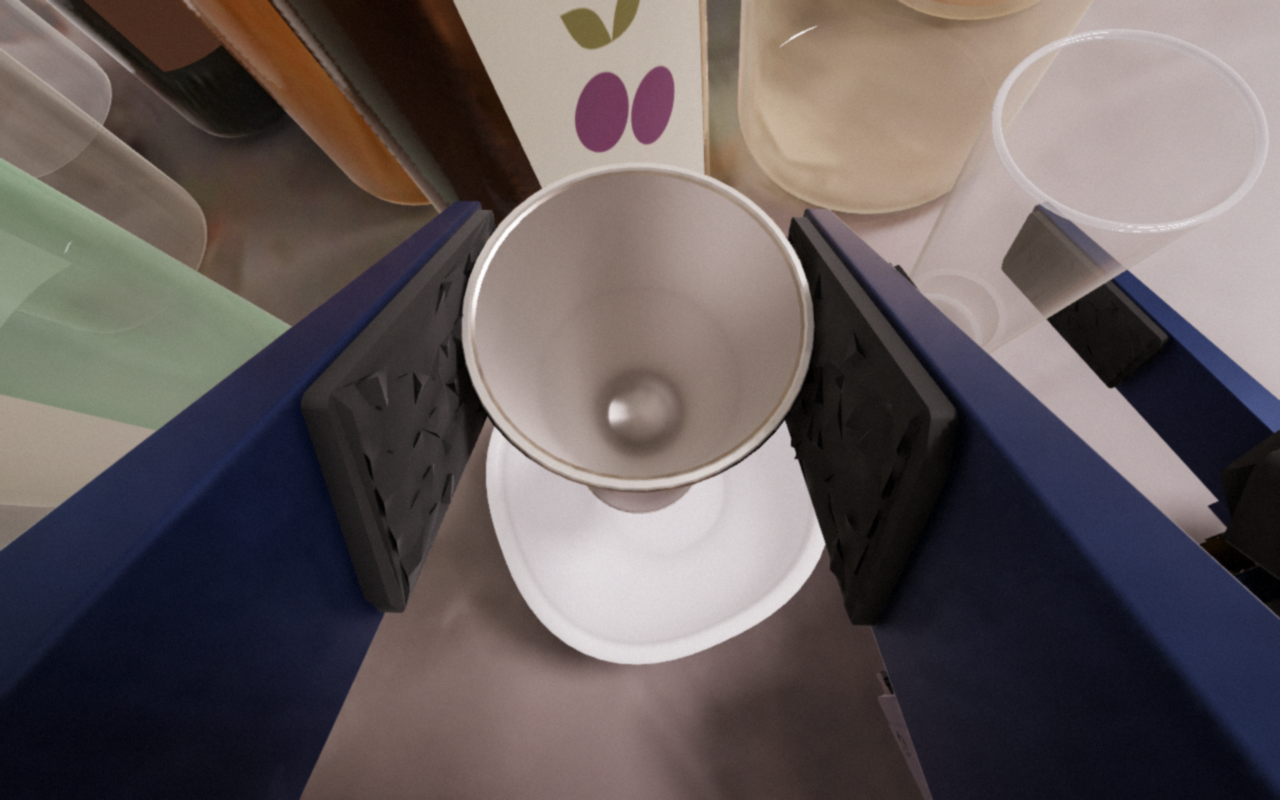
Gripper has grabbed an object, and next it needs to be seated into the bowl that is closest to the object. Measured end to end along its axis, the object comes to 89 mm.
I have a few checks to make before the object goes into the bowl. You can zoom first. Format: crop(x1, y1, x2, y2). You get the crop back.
crop(290, 170, 920, 800)
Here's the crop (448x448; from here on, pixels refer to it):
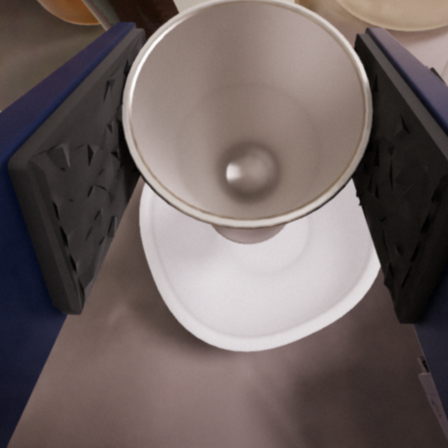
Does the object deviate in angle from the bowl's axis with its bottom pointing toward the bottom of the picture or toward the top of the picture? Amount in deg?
1° up
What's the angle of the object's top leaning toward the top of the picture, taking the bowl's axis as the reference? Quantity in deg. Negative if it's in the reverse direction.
-1
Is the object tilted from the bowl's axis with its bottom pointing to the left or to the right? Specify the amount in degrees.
8° left
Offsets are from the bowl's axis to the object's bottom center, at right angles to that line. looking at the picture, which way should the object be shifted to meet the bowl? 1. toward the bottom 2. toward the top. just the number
1
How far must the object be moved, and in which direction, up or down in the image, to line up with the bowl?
4.3 mm down
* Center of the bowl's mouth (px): (255, 217)
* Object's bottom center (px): (248, 197)
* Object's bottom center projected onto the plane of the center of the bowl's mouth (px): (255, 207)
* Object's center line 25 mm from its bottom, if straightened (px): (238, 182)
